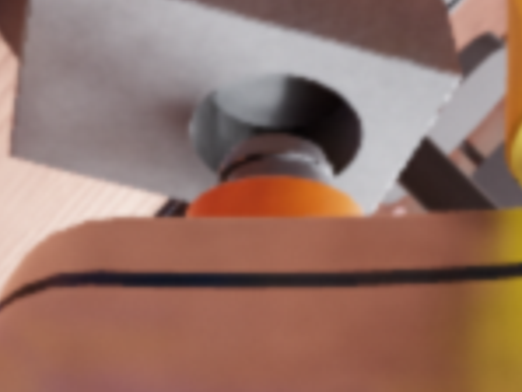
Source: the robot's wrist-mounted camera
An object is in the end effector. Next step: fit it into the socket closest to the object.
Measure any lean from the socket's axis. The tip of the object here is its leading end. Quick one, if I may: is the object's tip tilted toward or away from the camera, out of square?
Toward

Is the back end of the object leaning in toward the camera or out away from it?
away
